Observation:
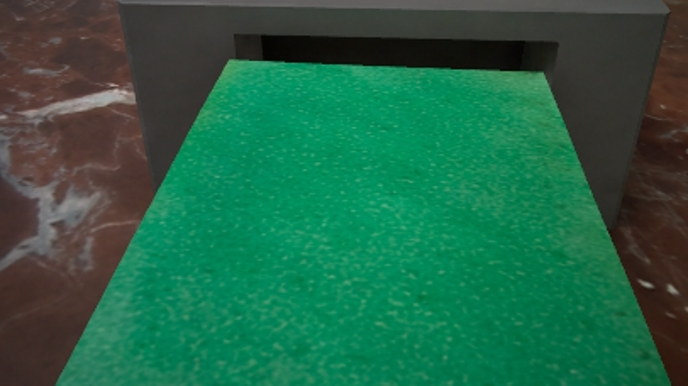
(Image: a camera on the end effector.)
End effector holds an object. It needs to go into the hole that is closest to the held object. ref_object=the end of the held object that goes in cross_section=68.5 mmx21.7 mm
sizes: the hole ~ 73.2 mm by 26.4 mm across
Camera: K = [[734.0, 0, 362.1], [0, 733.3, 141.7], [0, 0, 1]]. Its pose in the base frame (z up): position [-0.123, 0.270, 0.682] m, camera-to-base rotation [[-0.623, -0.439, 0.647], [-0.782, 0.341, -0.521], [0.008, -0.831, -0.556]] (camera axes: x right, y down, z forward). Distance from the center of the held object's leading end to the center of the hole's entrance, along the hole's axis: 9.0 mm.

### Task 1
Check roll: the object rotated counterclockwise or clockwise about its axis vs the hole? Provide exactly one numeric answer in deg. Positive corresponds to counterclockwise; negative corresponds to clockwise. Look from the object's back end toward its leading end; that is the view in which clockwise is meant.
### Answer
0

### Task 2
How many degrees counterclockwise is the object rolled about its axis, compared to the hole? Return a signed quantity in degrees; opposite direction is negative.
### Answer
0

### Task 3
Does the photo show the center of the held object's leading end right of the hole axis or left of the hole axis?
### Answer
left

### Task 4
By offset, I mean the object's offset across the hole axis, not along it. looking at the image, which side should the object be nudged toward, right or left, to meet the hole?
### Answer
right

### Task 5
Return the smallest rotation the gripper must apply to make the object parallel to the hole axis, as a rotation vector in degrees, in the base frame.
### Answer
[-3, -3, 1]

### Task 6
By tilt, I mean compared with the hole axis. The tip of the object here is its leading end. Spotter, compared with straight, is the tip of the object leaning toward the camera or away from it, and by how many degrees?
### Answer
Away from the camera, 4°

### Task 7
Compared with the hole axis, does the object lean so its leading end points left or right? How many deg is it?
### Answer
1° right

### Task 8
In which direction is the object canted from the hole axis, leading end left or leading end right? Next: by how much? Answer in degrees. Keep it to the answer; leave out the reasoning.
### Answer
1° right
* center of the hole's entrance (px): [393, 88]
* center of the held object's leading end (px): [383, 108]
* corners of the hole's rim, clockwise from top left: [233, 33], [559, 40], [542, 138], [243, 132]
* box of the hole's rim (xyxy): [233, 33, 559, 138]
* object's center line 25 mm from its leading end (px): [381, 166]
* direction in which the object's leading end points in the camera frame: [0.05, -0.49, 0.87]
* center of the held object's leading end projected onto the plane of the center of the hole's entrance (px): [383, 88]
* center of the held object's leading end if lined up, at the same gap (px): [394, 108]
